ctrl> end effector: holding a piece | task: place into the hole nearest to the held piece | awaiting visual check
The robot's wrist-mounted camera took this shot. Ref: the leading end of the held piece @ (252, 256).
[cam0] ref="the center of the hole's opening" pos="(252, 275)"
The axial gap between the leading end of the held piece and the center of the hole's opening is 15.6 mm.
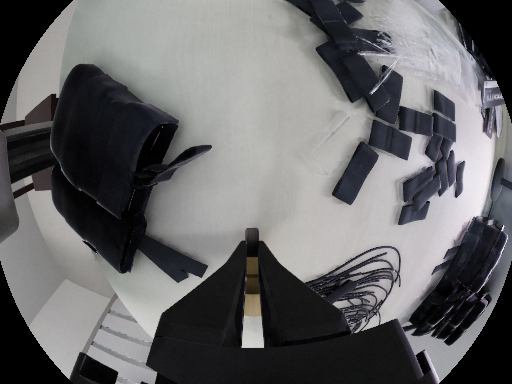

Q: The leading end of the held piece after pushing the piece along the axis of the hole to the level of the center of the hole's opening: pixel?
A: (252, 272)
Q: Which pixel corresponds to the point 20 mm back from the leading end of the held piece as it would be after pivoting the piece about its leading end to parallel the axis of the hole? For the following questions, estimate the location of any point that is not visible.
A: (251, 231)
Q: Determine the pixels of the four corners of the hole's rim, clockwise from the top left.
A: (244, 274), (261, 274), (261, 277), (244, 277)
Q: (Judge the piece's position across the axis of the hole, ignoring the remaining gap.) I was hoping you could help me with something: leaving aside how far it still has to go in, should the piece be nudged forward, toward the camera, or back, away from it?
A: forward
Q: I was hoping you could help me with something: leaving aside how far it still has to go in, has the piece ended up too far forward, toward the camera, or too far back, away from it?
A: back
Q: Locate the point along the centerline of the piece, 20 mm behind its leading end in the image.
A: (251, 228)
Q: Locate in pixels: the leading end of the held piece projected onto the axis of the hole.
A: (252, 259)
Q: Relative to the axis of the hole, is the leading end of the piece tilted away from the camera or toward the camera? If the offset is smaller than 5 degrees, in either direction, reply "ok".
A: toward
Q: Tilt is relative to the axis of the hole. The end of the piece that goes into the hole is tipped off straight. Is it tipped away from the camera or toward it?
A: toward
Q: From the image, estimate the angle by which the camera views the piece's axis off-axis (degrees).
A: 61 degrees
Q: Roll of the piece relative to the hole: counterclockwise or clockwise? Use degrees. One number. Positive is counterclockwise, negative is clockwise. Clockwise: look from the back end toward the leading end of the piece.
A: -3
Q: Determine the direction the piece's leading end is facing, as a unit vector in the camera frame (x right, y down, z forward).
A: [0.01, 0.99, 0.14]
